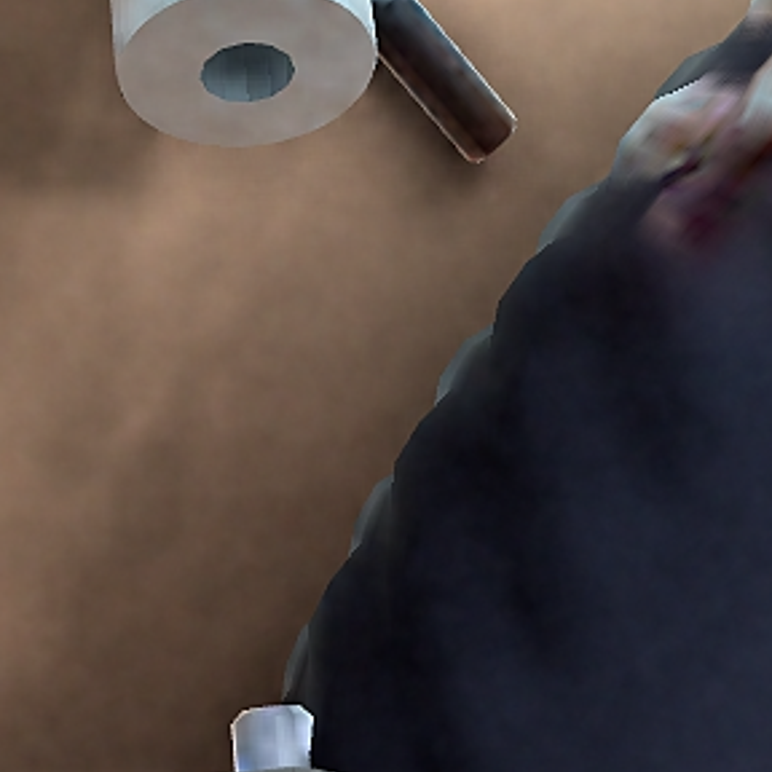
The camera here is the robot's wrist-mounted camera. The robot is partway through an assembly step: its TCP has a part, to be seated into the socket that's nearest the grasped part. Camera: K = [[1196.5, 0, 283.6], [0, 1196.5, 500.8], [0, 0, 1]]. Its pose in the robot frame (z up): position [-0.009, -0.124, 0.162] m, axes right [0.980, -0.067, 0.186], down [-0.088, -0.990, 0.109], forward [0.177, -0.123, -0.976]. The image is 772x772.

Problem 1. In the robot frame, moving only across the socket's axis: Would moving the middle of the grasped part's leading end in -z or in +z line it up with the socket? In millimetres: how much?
8.4 mm +z
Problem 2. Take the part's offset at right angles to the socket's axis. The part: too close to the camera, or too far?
Too far
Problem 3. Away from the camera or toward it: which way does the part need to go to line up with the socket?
toward
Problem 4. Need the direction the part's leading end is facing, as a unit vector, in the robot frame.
[0.04, 0.92, -0.39]
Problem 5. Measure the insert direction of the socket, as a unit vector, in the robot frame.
[0.04, 0.92, -0.39]
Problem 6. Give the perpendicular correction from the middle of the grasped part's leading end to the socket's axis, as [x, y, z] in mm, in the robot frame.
[2.1, 3.5, 8.4]
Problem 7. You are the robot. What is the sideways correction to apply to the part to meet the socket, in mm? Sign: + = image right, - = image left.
+3.5 mm
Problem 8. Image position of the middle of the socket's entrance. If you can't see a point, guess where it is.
[247, 73]
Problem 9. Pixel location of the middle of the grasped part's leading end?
[271, 709]
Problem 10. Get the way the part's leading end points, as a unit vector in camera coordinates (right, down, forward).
[-0.10, -0.96, 0.28]
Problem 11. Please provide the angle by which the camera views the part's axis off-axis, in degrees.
83.7
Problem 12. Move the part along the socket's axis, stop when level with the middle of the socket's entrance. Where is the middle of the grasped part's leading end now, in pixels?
[218, 126]
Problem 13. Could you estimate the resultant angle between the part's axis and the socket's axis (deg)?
0.2
